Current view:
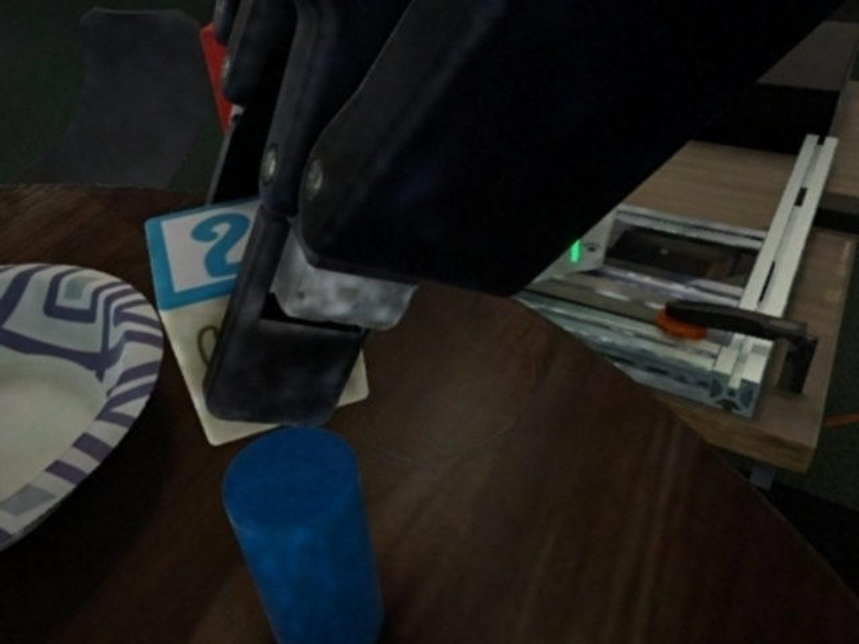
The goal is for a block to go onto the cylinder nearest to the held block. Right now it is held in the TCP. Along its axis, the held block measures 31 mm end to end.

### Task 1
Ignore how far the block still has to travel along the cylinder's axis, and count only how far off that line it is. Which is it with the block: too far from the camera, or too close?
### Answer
Too far from the camera, 3.4 mm.
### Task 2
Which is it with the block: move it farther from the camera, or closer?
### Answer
Move it closer to the camera, 3.4 mm.
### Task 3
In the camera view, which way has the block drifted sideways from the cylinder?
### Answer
To the right
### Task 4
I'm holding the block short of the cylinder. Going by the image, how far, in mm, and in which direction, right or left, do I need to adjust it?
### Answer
2.6 mm, left
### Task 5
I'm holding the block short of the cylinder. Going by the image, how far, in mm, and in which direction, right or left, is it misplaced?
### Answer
2.6 mm, right
